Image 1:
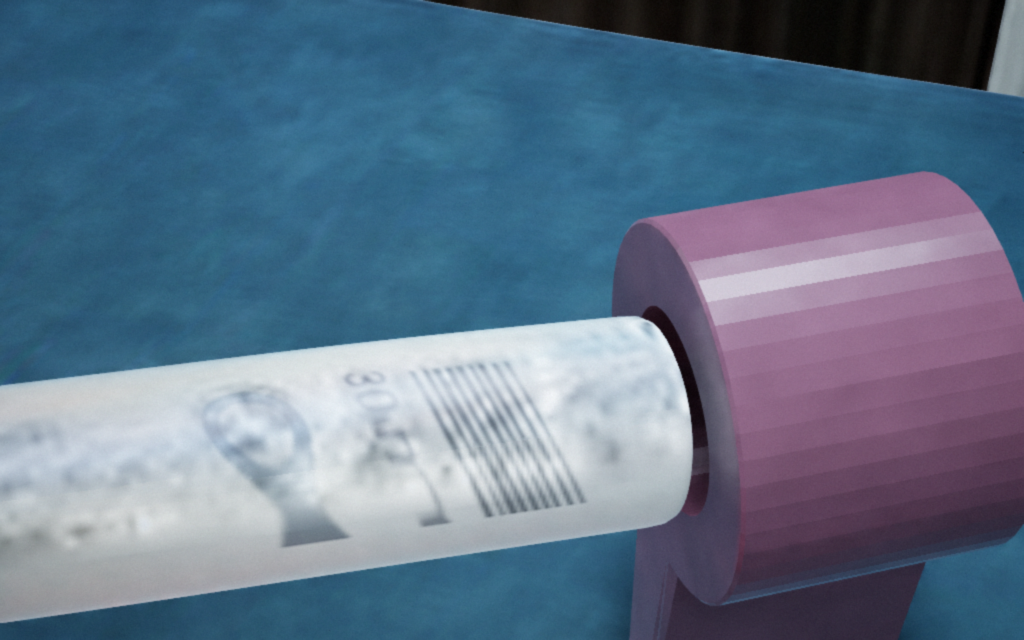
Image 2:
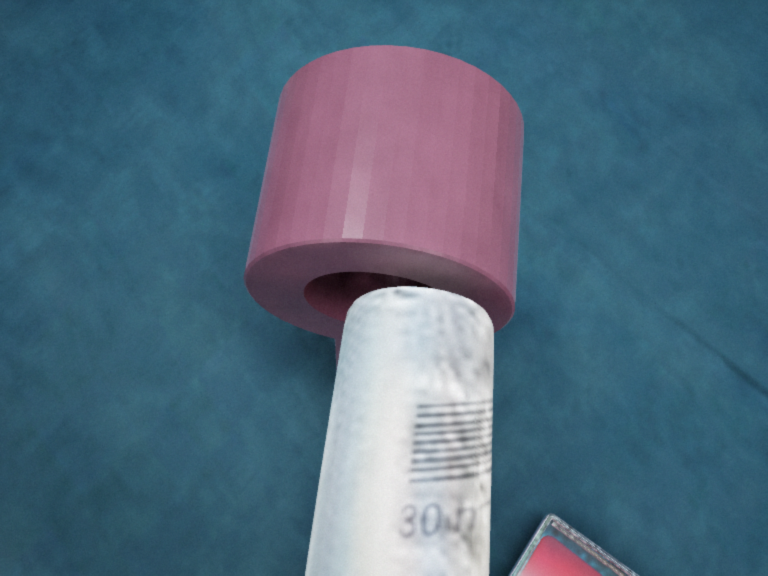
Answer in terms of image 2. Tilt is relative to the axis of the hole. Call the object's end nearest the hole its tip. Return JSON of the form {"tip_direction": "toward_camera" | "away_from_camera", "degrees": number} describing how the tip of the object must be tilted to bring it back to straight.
{"tip_direction": "toward_camera", "degrees": 5}

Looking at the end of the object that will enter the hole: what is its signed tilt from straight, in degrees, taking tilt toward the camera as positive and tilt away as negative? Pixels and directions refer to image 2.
-5°

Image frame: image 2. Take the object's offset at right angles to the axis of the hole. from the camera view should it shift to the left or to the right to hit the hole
to the left

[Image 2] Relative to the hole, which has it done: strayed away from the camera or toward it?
toward
